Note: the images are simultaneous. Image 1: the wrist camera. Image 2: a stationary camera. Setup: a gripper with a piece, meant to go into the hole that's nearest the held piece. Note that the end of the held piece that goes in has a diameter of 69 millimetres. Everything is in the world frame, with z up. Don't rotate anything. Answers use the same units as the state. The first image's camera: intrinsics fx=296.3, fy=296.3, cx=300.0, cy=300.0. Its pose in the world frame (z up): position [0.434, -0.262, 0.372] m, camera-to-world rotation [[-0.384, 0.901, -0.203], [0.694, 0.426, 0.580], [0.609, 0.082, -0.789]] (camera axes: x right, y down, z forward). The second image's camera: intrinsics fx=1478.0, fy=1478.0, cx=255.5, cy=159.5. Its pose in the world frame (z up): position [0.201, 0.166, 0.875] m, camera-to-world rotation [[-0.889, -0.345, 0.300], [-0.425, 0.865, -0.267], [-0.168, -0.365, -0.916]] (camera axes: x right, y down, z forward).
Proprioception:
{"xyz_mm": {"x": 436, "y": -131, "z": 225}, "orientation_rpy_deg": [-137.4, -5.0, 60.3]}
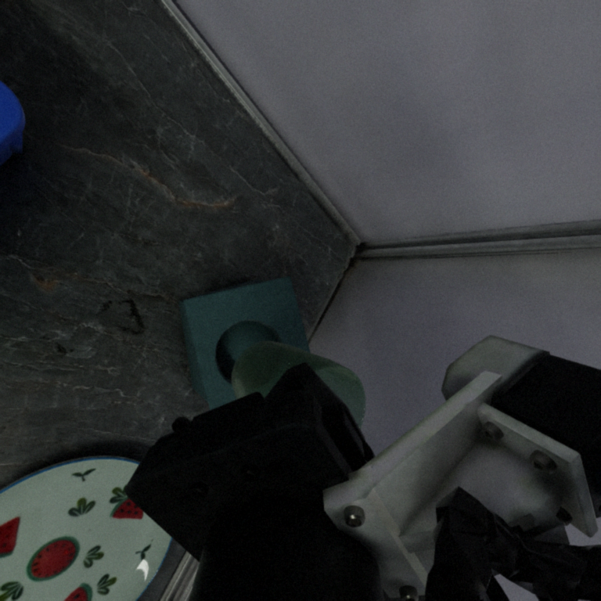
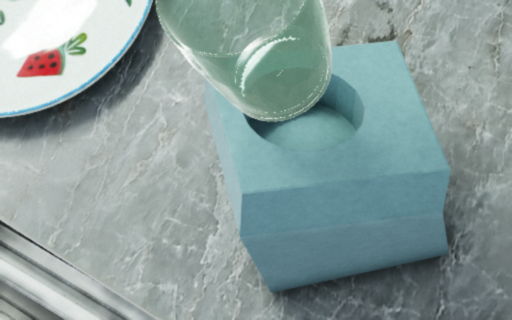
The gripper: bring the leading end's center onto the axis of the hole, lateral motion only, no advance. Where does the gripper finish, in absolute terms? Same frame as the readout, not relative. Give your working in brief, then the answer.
Now at {"x": 436, "y": -131, "z": 225}
Move by {"x": -10, "y": -12, "z": -6}
x: 436 - 10 = 426
y: -131 - 12 = -143
z: 225 - 6 = 219
=> {"x": 426, "y": -143, "z": 219}
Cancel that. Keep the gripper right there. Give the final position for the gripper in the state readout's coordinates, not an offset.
{"x": 436, "y": -131, "z": 225}
